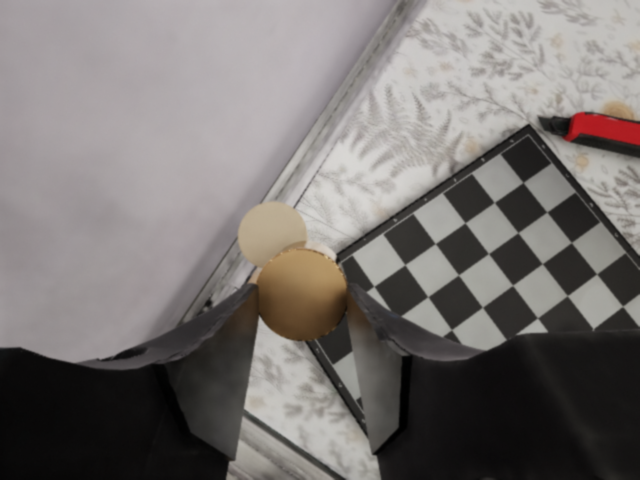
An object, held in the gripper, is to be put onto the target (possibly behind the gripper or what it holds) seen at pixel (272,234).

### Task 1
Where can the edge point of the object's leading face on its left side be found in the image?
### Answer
(269, 278)
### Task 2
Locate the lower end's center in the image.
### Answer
(306, 278)
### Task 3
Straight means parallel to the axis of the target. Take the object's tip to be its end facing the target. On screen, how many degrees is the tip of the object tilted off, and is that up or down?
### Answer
13.6°, up
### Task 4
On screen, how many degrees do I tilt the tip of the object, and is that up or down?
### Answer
13.6°, down
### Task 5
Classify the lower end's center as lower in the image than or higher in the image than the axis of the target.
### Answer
Lower
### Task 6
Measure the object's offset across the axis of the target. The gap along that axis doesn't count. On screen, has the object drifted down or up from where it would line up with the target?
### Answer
Down
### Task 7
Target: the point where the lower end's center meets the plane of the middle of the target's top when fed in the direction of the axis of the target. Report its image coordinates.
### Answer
(307, 279)
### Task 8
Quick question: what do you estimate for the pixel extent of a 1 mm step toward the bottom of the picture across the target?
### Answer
1.6
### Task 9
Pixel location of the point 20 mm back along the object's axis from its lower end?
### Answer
(304, 286)
